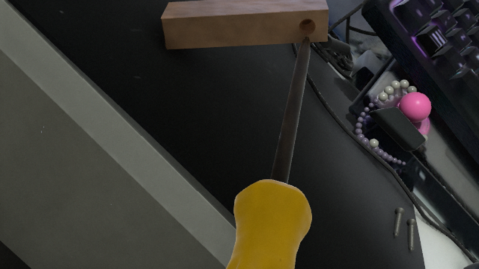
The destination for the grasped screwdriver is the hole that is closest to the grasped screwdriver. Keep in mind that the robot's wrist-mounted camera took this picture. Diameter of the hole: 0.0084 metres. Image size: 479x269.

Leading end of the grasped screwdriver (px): (307, 37)
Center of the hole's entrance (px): (307, 27)
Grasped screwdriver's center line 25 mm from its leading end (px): (301, 63)
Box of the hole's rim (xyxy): [298, 18, 315, 34]
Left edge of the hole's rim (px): (298, 28)
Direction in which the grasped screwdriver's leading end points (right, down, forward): [0.20, -0.64, 0.74]
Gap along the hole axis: 0.6 mm
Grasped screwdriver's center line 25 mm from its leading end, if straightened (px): (311, 59)
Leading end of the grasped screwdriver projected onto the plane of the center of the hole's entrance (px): (307, 37)

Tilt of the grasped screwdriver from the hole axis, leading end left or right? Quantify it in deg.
10 degrees right

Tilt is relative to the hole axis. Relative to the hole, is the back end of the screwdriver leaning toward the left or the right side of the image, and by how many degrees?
Toward the left side, 10 degrees

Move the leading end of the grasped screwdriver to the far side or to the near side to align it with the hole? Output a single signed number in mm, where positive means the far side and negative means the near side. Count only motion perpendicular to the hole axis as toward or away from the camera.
-5.3

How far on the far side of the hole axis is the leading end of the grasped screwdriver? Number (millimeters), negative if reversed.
+5.3

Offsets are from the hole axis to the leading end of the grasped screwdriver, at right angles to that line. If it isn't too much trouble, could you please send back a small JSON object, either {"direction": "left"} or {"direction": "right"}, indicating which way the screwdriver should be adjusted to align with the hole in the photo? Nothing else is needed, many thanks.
{"direction": "right"}

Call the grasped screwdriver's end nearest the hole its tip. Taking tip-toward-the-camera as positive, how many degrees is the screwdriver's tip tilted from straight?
4 degrees
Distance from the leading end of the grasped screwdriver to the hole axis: 5.4 mm
